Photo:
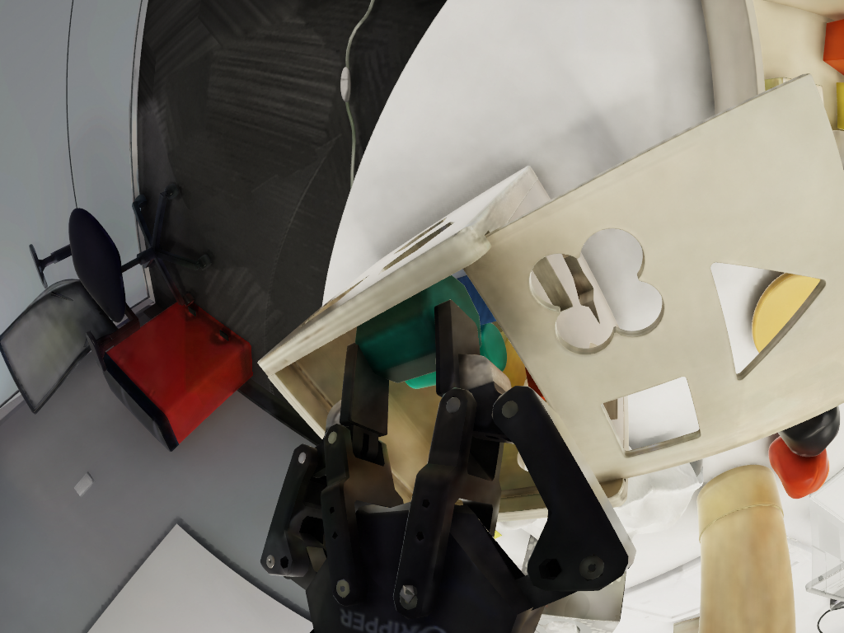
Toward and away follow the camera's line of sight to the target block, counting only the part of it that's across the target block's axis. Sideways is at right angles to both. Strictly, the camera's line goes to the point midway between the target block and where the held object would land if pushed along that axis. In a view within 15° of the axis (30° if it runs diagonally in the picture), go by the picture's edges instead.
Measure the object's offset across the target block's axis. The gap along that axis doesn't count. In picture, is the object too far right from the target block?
No
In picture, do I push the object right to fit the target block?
Yes
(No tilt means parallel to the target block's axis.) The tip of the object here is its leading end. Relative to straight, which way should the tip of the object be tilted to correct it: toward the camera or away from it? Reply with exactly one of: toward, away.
toward
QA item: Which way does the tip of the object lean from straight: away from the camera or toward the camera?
The tip leans 6° away from the camera.
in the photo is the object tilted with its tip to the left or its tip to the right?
right
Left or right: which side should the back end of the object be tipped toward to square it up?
Right
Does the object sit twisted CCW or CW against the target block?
It sits twisted 8° CCW.
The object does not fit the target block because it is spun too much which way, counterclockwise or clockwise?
counterclockwise
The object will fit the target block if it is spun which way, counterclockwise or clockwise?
clockwise
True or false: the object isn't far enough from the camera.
True
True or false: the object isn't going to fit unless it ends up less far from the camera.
False
